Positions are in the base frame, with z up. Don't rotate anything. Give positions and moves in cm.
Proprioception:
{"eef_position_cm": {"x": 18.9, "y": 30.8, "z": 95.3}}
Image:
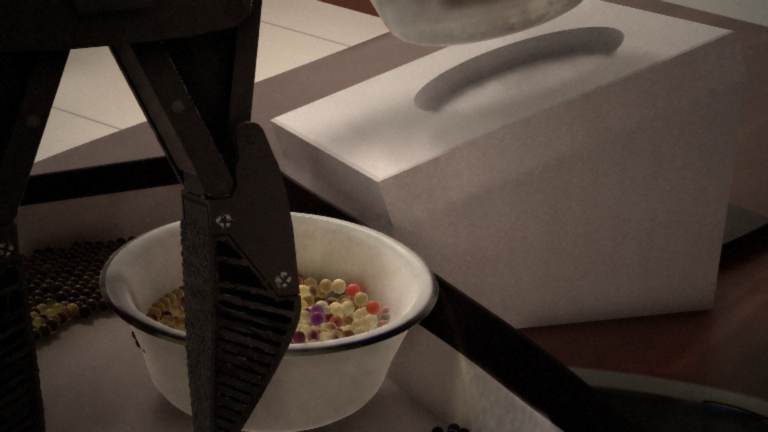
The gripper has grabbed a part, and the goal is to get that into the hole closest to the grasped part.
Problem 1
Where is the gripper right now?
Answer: {"x": 18.9, "y": 30.8, "z": 95.3}
